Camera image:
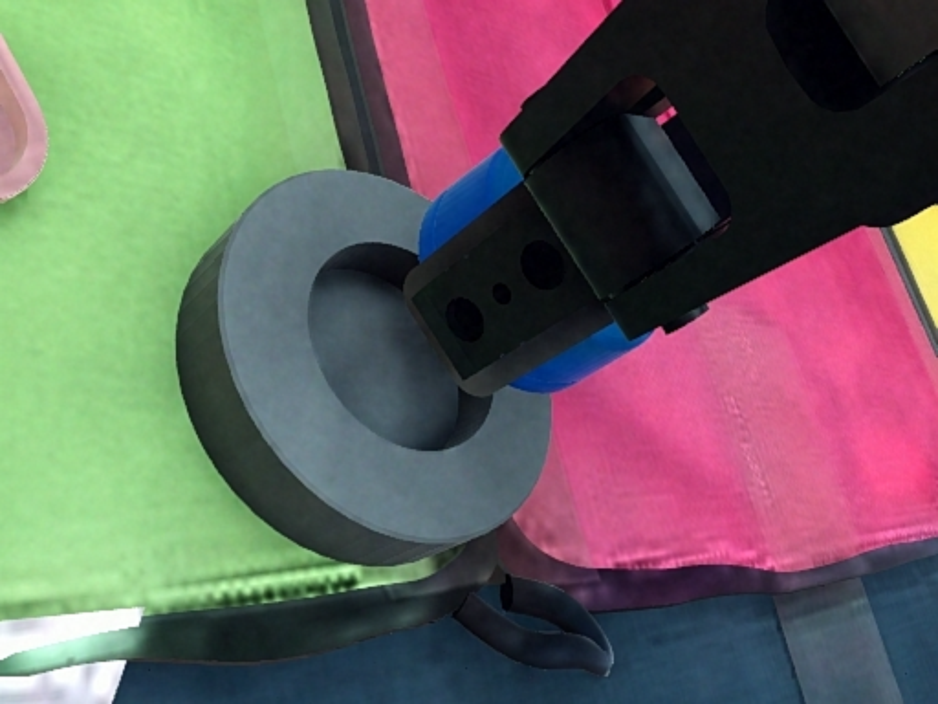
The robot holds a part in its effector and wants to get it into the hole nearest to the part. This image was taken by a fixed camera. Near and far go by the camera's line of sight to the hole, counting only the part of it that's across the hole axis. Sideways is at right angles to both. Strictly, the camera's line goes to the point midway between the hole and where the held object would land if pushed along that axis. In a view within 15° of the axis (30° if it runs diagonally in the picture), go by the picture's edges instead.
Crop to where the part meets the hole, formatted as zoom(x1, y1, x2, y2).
zoom(210, 110, 720, 620)
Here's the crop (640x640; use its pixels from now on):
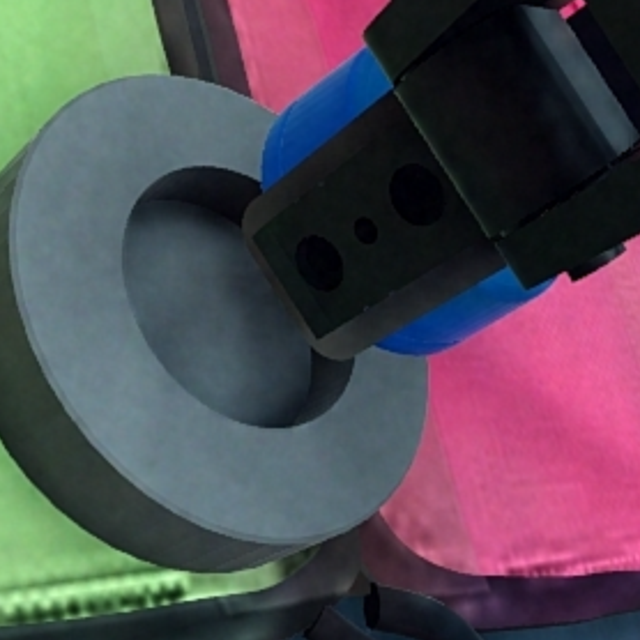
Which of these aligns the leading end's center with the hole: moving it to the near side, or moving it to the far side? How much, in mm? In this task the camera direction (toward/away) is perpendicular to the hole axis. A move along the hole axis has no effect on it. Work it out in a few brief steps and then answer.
Leading end at [373, 225], hole at [247, 293]
Gap along the axis ≈ 24.2 mm
Pushed straight in, it lands at [269, 295]
Its miss has a component of 17.7 px to the far side
Scale that way ≈ 4.59 px/mm
Offset = 17.7 / 4.59 = 3.9 mm
Final answer: Near side, 3.9 mm
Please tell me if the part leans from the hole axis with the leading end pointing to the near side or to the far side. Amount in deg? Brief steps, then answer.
Leading end at [373, 225]
10 mm back along its center line: [422, 191]
If it were straight, that would be at [423, 192]
The difference has a component of 0.3 px to the near side
At about 4.29 px/mm, that's 0.3 / 4.29 = 0.1 mm
Its back end leans asin(0.1 / 10) = 1° that way, so its leading end points to the far side
Final answer: Far side, 1°
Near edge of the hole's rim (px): [154, 355]
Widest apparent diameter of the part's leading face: 290 px
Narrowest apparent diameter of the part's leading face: 179 px
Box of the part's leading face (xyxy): [256, 98, 477, 358]
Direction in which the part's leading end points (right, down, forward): [-0.62, 0.40, 0.67]
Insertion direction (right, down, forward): [-0.63, 0.40, 0.67]
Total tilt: 0°
